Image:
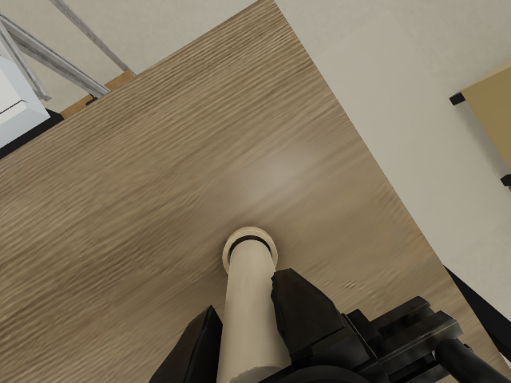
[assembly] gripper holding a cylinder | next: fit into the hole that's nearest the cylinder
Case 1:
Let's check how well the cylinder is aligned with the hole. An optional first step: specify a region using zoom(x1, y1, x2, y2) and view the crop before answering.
zoom(70, 143, 310, 383)
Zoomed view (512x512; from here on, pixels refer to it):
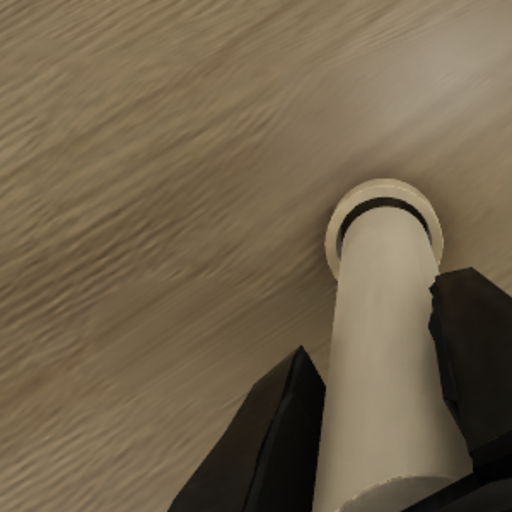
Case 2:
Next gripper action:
Tilt the cylinder's back end 2° left and 7° toward the camera, pivoting on its leading end. Then guide it straight in.
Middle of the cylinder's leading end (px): (385, 247)
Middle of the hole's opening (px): (384, 244)
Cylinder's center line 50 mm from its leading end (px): (396, 352)
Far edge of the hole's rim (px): (384, 292)
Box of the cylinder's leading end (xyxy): [342, 206, 428, 287]
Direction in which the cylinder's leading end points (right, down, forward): [-0.07, -0.13, 0.99]
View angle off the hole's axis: 18°
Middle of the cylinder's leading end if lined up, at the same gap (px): (384, 247)
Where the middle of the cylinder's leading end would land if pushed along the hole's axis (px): (385, 244)
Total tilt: 8°
